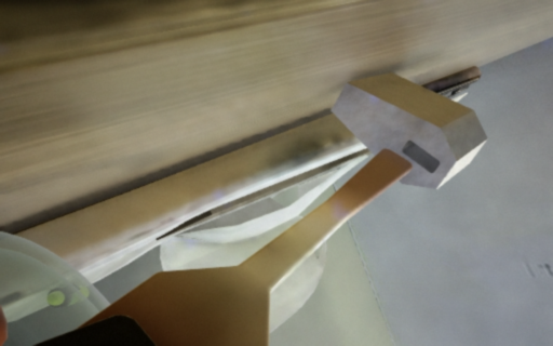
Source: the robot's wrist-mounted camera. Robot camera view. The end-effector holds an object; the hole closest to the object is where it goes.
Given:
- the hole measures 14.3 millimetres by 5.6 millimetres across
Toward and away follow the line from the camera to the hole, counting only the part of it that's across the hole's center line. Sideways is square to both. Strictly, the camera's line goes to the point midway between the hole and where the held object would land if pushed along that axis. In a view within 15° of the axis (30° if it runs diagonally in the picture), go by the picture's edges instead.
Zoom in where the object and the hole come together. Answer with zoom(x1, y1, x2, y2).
zoom(330, 70, 470, 210)
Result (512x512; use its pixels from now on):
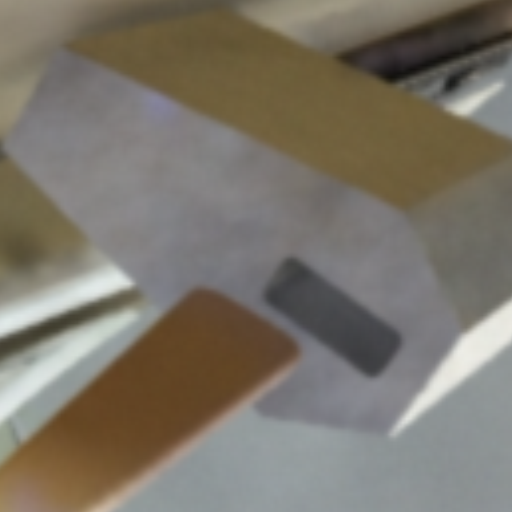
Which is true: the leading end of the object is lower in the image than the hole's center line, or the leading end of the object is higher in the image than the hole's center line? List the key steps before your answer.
Leading end at (249,324), hole at (331,317)
Gap along the axis ≈ 18.4 mm
Pushed straight in, it lands at (314,288)
Its miss has a component of 33.8 px up in the image
Scale that way ≈ 10.18 px/mm
Offset = 33.8 / 10.18 = 3.3 mm
Answer: higher
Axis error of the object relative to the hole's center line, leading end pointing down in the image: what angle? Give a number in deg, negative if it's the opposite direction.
-4
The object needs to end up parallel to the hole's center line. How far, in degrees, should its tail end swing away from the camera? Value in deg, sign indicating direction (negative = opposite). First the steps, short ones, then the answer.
If it were straight, the object would be seen about 23° from end-on
It's seen about 20° from end-on
Its tail end leans 23 - 20 = 3° towards the camera, so its leading end points away from the camera
Answer: 3
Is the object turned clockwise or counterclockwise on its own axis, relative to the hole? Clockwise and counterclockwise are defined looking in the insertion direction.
counterclockwise
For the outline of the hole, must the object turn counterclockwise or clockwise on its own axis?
clockwise
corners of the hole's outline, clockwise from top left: (288,252), (407,338), (375,382), (258,296)
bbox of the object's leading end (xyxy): [191, 280, 307, 368]
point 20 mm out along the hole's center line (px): (261,359)
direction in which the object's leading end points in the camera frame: [0.44, -0.25, 0.86]
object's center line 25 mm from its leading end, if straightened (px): (142,383)
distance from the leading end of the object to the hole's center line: 3.3 mm
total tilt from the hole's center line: 5 deg
